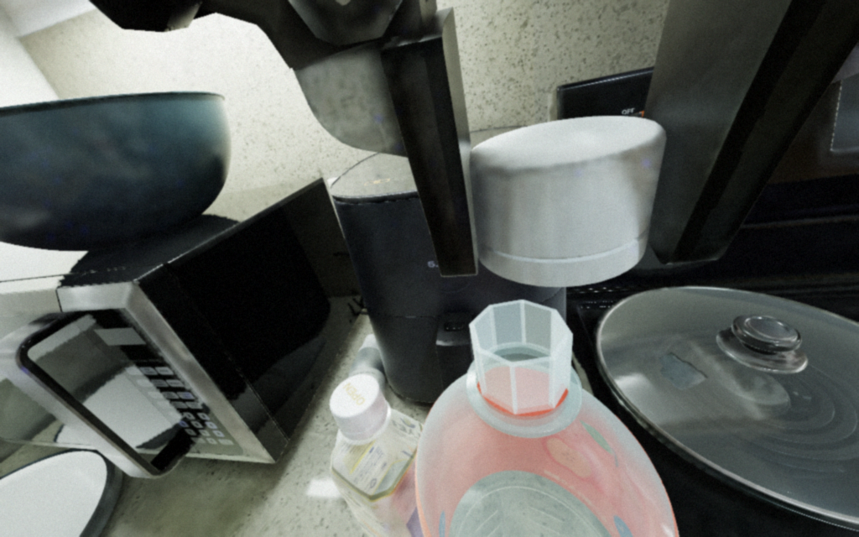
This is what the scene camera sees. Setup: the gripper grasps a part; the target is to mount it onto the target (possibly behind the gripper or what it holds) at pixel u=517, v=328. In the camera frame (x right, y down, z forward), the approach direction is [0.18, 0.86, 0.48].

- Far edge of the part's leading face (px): (548, 209)
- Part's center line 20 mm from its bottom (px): (552, 139)
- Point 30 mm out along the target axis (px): (511, 221)
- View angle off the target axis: 48.6 degrees
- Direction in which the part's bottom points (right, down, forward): [0.22, 0.82, 0.53]
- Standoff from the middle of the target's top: 26 mm
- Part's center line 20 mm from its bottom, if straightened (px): (554, 137)
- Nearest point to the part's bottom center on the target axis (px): (512, 238)
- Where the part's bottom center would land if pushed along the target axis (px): (551, 336)
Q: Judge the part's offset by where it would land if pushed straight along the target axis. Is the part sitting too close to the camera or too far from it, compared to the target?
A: Too close
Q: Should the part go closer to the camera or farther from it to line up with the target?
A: Farther
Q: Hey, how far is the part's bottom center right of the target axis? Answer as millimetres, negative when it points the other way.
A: 8
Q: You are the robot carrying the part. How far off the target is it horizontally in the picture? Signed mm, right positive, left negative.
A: +8 mm
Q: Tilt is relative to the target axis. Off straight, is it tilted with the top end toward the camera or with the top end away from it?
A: Top toward
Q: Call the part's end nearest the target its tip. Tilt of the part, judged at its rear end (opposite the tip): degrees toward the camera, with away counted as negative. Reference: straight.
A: 4.4°
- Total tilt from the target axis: 4.5 degrees
